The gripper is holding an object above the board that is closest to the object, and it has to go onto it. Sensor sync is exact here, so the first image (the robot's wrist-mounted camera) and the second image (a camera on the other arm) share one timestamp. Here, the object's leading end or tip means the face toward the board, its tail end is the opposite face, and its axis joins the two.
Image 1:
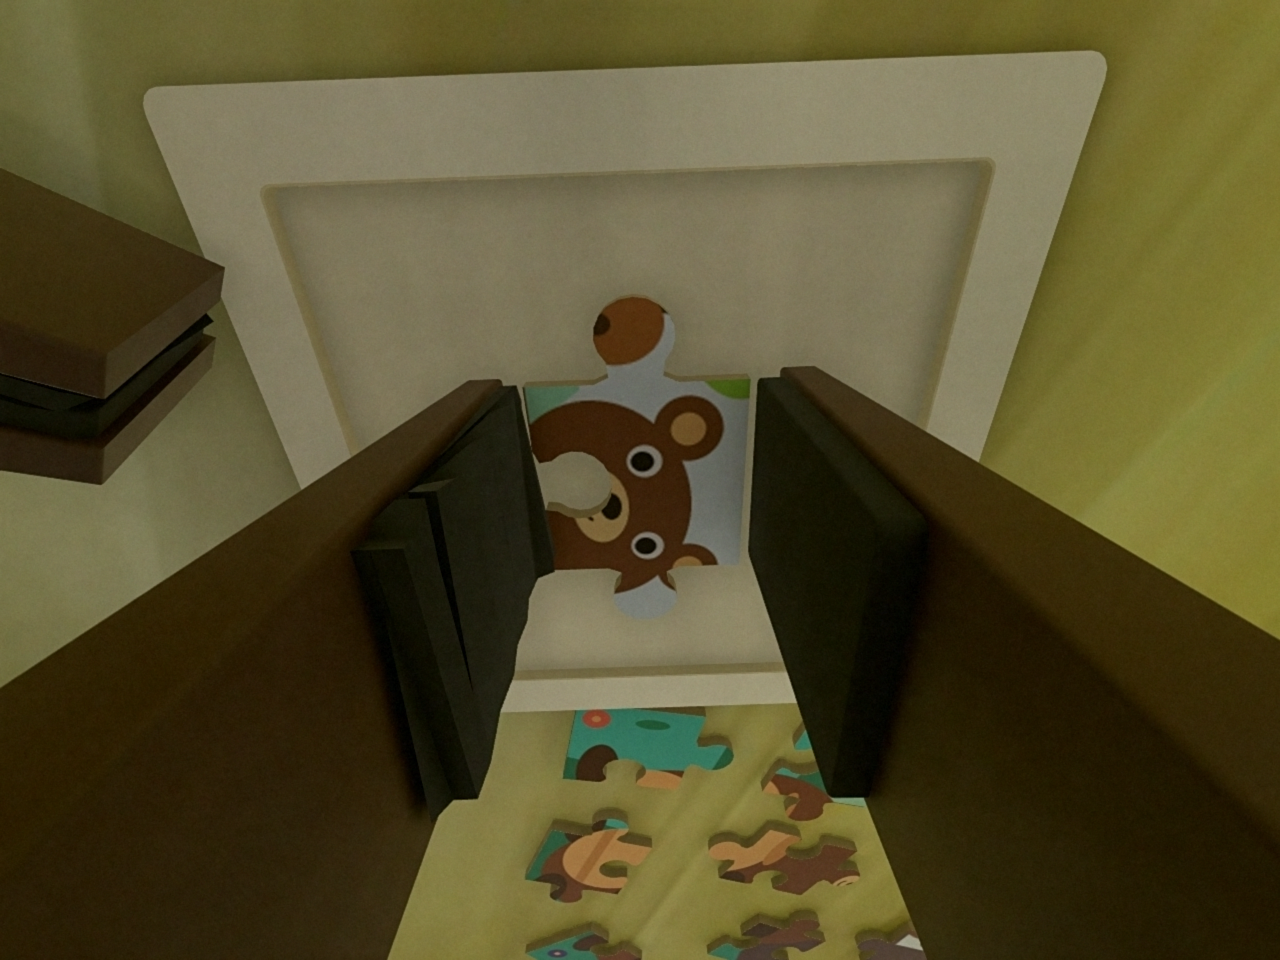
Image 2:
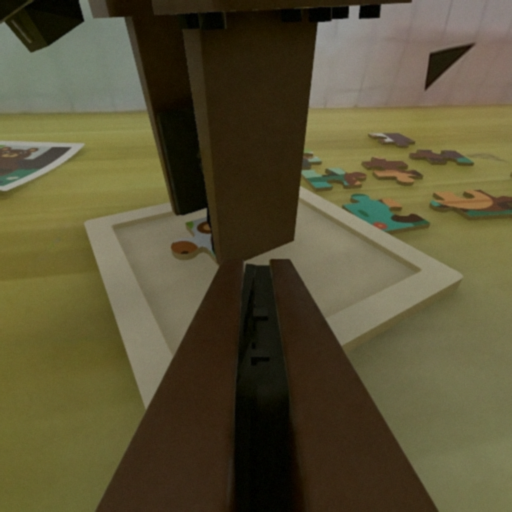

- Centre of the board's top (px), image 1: [638, 483]
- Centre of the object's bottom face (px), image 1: [640, 475]
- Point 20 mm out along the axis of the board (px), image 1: [640, 558]
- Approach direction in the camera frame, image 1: [-0.02, -0.49, 0.87]
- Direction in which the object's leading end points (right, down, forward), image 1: [0.00, -0.46, 0.89]
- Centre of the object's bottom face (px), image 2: [237, 234]
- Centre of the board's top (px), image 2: [252, 250]
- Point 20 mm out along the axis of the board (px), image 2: [252, 204]
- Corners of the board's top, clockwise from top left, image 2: [112, 230], [280, 190], [421, 275], [187, 391]
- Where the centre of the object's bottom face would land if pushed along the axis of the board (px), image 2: [237, 254]
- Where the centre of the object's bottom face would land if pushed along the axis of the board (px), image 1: [639, 448]
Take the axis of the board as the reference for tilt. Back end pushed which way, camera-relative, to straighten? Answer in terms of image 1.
Away from the camera.
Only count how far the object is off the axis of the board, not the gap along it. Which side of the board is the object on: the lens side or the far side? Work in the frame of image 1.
the lens side
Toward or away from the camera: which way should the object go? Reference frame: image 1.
Away from the camera
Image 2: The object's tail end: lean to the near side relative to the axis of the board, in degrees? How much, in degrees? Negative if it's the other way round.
2
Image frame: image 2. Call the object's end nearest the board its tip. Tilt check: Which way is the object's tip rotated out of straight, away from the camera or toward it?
The tip is rotated 2° away from the camera.
